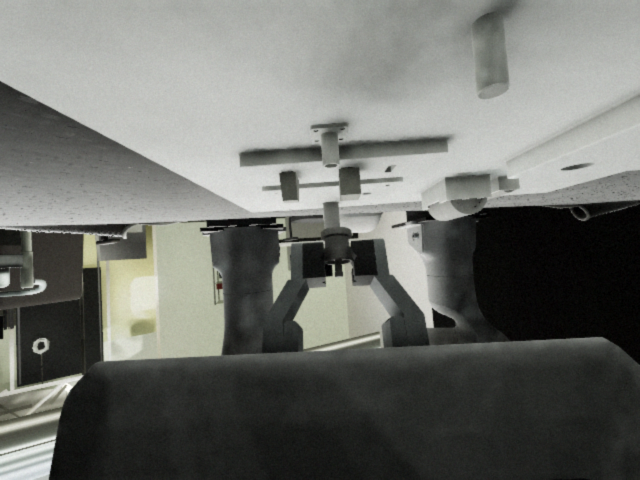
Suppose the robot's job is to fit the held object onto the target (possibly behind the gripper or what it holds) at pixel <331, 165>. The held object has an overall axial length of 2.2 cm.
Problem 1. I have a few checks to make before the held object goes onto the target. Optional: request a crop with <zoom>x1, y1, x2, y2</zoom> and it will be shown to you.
<zoom>270, 120, 440, 290</zoom>
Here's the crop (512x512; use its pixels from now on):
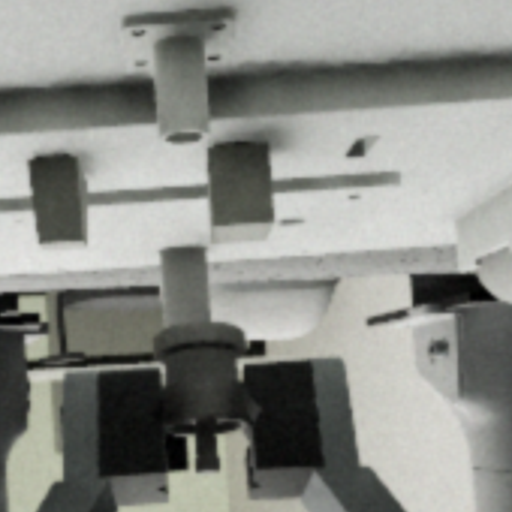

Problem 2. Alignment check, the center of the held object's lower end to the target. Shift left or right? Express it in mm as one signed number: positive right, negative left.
-0.2

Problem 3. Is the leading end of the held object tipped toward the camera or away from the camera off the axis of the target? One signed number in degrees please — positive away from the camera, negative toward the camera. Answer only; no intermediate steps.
14

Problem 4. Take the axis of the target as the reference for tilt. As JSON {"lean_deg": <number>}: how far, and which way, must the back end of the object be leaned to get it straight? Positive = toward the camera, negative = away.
{"lean_deg": -14}

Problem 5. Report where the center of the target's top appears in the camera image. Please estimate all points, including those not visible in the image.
(184, 137)

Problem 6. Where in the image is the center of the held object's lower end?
(198, 335)

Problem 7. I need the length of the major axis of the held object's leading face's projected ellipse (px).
93 px

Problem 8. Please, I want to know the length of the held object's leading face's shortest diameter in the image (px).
29 px

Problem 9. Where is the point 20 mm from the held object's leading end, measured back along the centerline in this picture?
(207, 460)

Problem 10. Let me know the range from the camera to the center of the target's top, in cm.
14.7 cm

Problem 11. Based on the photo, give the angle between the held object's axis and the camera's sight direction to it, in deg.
72°

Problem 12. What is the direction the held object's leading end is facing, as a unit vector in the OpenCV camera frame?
[-0.05, -0.96, 0.29]

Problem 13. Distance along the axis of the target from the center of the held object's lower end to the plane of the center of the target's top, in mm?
32.0 mm

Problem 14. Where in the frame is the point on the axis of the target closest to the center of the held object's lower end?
(197, 336)

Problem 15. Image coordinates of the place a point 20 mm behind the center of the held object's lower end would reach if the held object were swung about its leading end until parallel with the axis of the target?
(207, 461)
